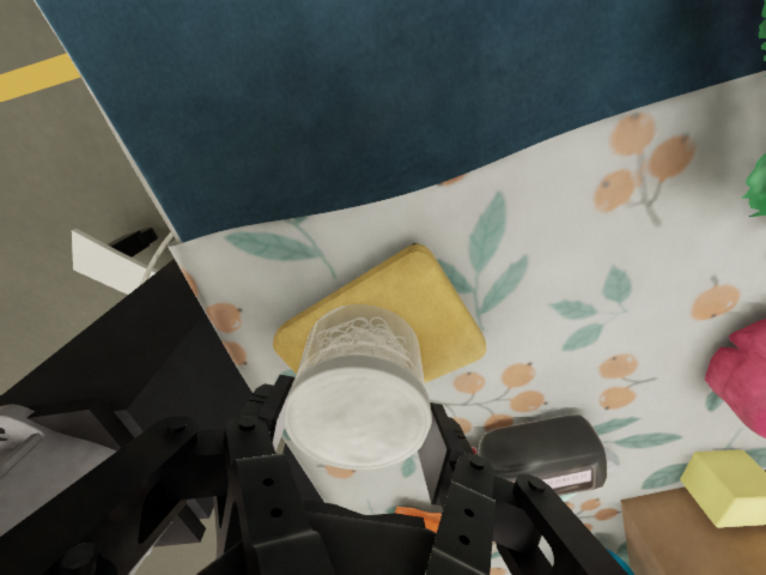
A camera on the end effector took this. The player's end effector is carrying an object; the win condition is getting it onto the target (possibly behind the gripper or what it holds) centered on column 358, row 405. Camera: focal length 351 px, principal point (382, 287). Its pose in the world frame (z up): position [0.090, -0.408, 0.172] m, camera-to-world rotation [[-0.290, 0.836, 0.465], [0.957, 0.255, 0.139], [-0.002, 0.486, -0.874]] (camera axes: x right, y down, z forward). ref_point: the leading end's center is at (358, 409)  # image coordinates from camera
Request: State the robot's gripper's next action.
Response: It's lined up and straight, so guide it straight on.

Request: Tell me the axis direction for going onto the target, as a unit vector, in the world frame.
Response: [0.00, 0.00, -1.00]

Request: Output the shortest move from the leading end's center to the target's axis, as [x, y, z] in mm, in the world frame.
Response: [0.2, -0.1, 0.0]

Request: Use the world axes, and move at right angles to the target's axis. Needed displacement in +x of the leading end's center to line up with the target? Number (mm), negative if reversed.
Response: 0.2

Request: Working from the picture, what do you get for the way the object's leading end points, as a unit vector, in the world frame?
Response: [0.00, 0.01, -1.00]
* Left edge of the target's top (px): (292, 400)
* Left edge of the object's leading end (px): (287, 404)
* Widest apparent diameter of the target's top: 131 px
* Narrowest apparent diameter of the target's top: 93 px
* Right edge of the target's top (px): (424, 409)
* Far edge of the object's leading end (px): (355, 454)
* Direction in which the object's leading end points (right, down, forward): [0.01, -0.49, 0.87]
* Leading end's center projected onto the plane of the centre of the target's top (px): (359, 404)
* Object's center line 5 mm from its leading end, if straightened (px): (358, 419)
